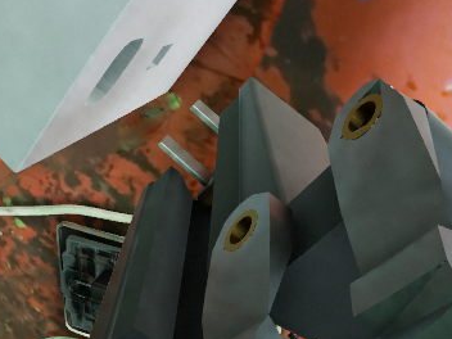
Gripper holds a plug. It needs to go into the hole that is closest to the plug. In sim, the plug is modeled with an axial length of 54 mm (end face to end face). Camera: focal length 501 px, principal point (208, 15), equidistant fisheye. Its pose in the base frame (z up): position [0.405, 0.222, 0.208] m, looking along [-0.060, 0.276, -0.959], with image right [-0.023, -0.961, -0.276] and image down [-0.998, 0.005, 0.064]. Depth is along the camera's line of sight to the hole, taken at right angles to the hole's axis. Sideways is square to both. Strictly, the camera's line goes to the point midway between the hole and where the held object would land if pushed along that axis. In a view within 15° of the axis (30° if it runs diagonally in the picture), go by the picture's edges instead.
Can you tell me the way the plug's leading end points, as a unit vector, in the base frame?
[0.66, 0.75, 0.05]

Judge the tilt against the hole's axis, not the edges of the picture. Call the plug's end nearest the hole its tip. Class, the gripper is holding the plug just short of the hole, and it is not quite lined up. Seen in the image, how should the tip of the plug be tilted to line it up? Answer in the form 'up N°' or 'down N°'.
down 2°

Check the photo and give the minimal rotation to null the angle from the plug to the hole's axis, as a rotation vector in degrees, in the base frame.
[-2, 2, 3]

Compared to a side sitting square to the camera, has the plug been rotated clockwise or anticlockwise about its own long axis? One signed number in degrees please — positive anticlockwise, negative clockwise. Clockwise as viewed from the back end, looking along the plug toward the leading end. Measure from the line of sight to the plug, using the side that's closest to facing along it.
23

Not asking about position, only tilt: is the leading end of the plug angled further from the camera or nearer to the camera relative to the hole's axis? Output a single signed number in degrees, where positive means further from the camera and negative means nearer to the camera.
-4

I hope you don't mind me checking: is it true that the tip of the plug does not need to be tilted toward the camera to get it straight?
Yes
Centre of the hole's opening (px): (114, 72)
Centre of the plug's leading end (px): (178, 122)
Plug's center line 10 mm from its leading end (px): (207, 148)
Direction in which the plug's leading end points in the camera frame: [-0.75, -0.65, 0.12]

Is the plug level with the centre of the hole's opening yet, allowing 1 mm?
No
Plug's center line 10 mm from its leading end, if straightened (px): (208, 147)
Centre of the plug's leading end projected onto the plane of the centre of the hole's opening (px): (115, 67)
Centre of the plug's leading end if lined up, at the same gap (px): (175, 125)
